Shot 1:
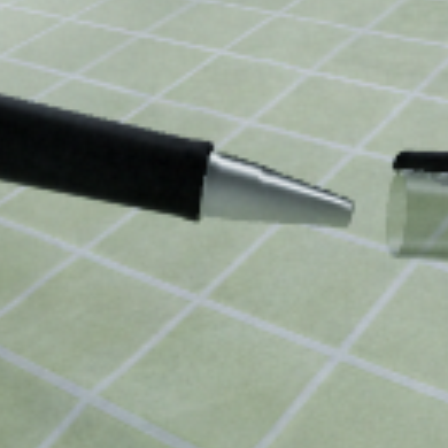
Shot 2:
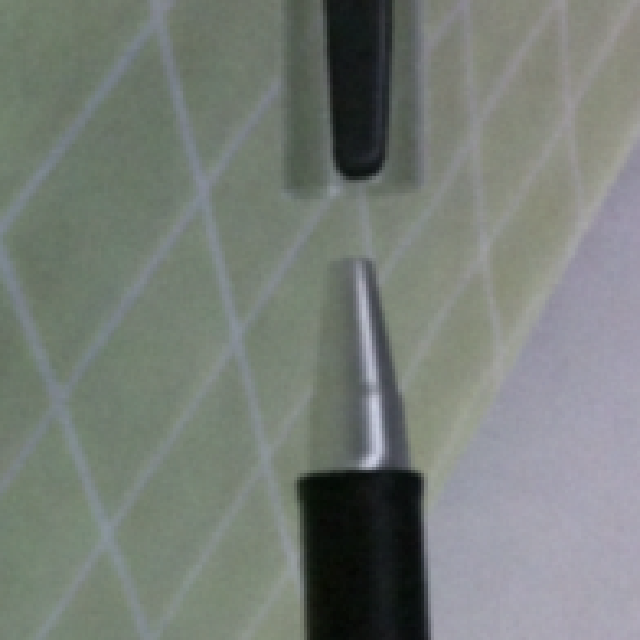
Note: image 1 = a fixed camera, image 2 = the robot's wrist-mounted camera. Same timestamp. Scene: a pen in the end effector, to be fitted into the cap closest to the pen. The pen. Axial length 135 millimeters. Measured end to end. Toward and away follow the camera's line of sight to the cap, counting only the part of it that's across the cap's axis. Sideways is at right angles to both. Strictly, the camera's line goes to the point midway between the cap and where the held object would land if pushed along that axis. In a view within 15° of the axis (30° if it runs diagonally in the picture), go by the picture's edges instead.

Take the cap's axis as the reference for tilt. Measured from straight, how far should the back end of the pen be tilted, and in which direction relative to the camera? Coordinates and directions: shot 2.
9°, away from the camera

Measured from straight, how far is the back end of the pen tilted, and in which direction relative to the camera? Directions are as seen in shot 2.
9°, toward the camera

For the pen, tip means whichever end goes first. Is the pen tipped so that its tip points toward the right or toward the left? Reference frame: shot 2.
Its tip points toward the left.

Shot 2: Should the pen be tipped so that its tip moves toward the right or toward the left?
Its tip should move toward the right.
